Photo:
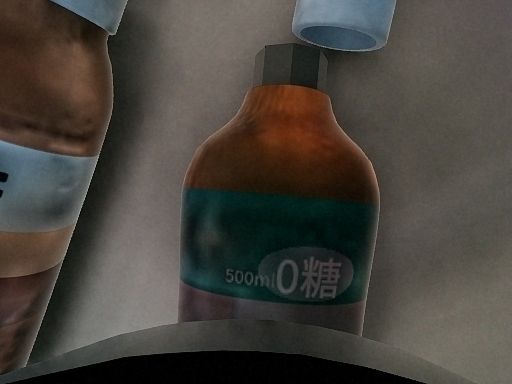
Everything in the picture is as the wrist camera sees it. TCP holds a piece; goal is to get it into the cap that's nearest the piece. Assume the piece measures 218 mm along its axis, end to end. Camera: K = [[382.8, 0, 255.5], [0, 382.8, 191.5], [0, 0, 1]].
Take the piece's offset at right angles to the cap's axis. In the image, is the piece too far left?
Yes
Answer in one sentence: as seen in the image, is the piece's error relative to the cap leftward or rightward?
Its error is leftward.
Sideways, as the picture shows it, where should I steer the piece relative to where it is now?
Further right
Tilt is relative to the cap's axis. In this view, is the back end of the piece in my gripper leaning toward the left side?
No
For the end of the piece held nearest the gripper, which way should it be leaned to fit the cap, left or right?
left
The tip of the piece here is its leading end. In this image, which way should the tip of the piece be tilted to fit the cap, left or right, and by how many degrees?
Right, 6 degrees
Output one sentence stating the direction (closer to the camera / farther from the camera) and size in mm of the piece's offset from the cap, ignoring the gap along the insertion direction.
The piece is 8.3 mm farther from the camera.
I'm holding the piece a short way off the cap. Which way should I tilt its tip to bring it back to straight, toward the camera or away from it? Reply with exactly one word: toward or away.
toward
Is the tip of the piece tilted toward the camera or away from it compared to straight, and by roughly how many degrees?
Away from the camera, 10°
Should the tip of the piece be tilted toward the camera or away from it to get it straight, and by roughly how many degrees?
Toward the camera, 10°
